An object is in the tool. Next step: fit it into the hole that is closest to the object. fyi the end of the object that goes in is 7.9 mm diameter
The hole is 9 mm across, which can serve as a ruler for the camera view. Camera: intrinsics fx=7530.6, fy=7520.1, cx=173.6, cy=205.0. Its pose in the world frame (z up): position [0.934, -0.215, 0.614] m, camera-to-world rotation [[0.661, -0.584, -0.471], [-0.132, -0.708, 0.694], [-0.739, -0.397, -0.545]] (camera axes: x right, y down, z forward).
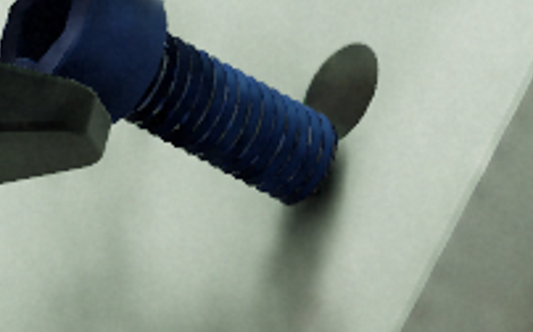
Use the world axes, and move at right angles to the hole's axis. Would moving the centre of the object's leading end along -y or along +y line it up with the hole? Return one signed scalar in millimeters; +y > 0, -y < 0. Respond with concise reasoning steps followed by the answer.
Move toward the bottom of the picture ≈ -6.0 mm, along [-0.84, -0.54, 0.00]
Move to the far side ≈ 2.4 mm, along [-0.54, 0.84, 0.00]
y: -6.0 × -0.54 + 2.4 × 0.84 = 5.3 mm
So: 5.3
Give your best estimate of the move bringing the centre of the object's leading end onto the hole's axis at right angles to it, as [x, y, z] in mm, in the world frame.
[3.7, 5.3, 0.0]
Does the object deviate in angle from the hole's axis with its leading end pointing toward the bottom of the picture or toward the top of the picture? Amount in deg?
1° up
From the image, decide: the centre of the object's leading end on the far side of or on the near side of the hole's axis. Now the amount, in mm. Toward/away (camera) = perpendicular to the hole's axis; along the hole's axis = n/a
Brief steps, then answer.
Leading end at (309,162), hole at (338,94)
Gap along the axis ≈ 0.9 mm
Pushed straight in, it lands at (317,166)
Its miss has a component of 16.6 px to the near side
Scale that way ≈ 6.84 px/mm
Offset = 16.6 / 6.84 = 2.4 mm
So: 2.4 mm to the near side
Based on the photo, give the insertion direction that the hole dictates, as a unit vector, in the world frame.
[0.00, 0.00, -1.00]
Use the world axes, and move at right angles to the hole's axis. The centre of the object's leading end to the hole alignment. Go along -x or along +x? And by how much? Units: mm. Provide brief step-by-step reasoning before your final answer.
Move toward the bottom of the picture ≈ -6.0 mm, along [-0.84, -0.54, 0.00]
Move to the far side ≈ 2.4 mm, along [-0.54, 0.84, 0.00]
x: -6.0 × -0.84 + 2.4 × -0.54 = 3.7 mm
So: 3.7 mm +x
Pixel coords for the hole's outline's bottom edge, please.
(311,142)
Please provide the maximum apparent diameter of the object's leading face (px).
99
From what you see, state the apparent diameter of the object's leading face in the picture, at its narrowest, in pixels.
51
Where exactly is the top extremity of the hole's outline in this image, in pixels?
(365,45)
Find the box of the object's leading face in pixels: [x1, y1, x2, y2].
[277, 117, 341, 206]
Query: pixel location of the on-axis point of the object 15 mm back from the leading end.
(167,87)
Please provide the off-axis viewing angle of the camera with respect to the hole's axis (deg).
56
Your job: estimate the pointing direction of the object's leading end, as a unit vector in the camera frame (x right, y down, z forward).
[0.76, 0.40, 0.51]
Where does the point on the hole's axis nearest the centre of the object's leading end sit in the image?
(330,89)
